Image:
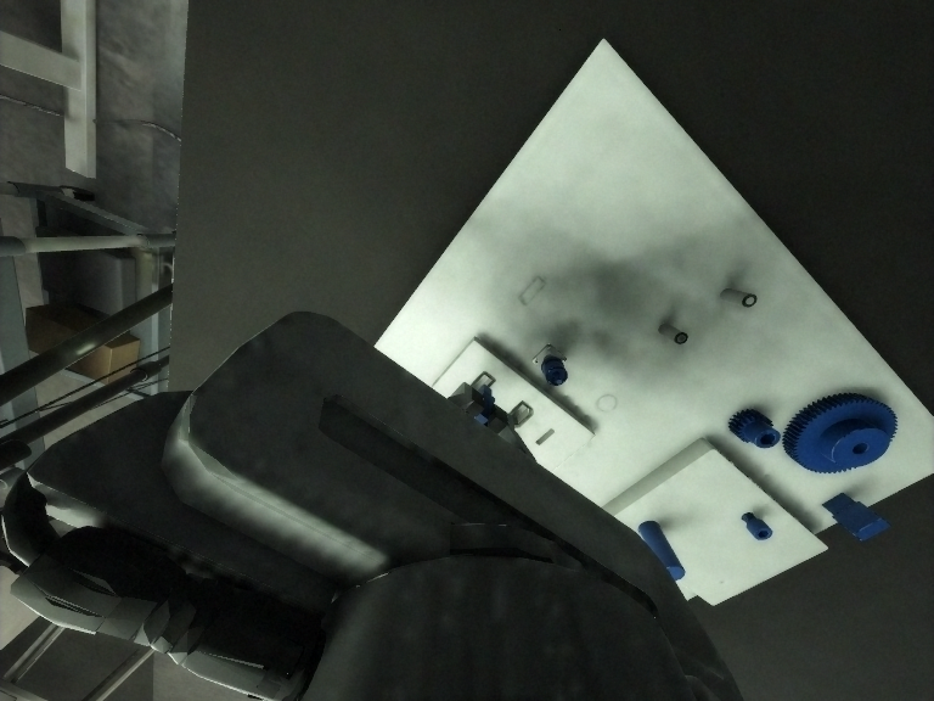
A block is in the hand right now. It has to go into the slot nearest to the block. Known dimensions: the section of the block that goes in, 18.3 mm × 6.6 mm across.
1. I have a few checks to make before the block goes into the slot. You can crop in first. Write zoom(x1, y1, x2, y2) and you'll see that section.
zoom(390, 330, 520, 460)
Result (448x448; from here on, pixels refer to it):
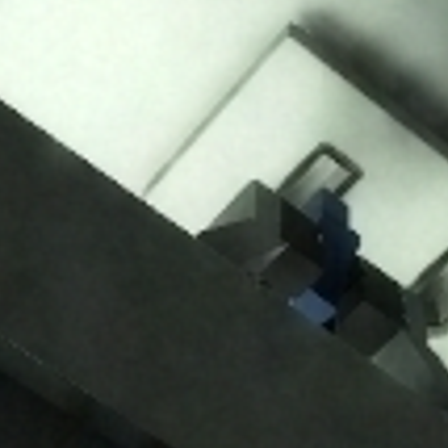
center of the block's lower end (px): (305, 225)
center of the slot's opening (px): (307, 195)
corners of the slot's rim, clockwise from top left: (323, 153), (351, 174), (291, 236), (264, 215)
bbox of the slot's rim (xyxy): [264, 153, 351, 236]
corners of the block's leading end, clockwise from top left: (261, 245), (323, 185), (350, 205), (287, 264)
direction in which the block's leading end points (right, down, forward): [0.07, -0.43, 0.90]
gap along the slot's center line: 16.1 mm
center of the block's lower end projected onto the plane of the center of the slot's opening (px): (307, 186)
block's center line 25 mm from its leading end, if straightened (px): (301, 300)
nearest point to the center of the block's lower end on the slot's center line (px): (305, 235)
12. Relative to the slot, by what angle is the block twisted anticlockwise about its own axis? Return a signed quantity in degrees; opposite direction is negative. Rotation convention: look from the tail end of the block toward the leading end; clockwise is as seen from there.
-1
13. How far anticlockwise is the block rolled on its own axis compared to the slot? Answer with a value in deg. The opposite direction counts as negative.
-1
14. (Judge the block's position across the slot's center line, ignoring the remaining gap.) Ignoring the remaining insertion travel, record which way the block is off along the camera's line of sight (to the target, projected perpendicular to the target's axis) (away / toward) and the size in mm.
Toward, 2.1 mm
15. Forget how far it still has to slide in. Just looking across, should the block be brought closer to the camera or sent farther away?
farther away
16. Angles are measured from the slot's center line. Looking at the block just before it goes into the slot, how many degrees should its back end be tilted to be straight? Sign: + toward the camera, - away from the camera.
+4°
